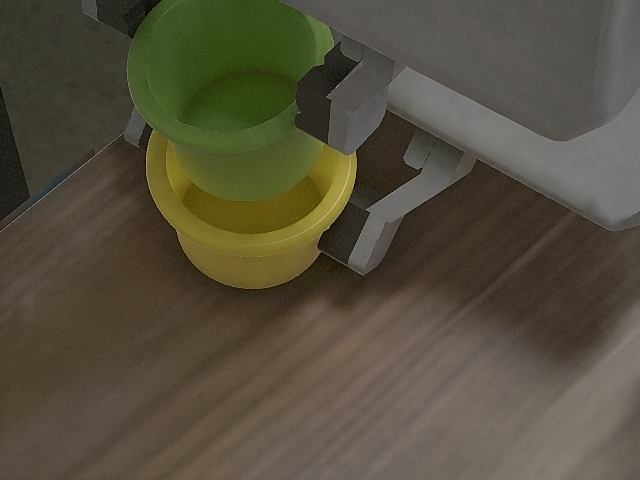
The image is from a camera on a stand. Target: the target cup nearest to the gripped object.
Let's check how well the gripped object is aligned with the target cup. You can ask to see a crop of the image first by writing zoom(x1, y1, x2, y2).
zoom(110, 20, 430, 340)
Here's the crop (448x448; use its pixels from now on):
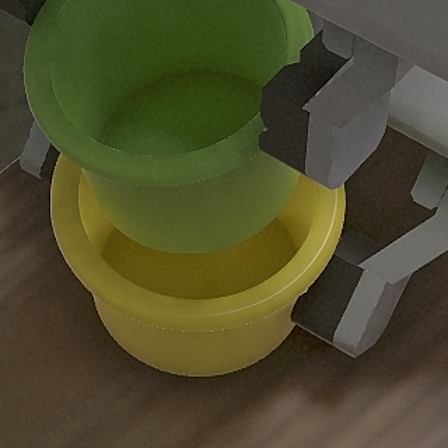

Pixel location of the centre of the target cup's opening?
(197, 192)

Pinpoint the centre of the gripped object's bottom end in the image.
(196, 161)

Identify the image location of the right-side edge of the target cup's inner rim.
(317, 188)

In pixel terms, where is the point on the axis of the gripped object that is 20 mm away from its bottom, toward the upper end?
(181, 104)

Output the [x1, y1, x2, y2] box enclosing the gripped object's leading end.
[91, 71, 302, 255]

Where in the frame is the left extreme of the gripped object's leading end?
(90, 171)

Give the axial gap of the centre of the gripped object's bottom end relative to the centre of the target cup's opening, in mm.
4.4

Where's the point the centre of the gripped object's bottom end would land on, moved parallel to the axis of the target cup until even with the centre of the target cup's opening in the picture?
(196, 173)

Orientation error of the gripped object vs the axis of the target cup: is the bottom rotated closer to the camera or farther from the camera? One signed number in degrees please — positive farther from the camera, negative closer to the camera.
-0.9

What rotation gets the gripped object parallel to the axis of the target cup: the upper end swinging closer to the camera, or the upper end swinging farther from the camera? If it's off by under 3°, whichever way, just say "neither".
neither

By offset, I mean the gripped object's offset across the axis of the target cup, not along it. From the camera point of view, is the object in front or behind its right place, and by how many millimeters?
Behind, 4.0 mm
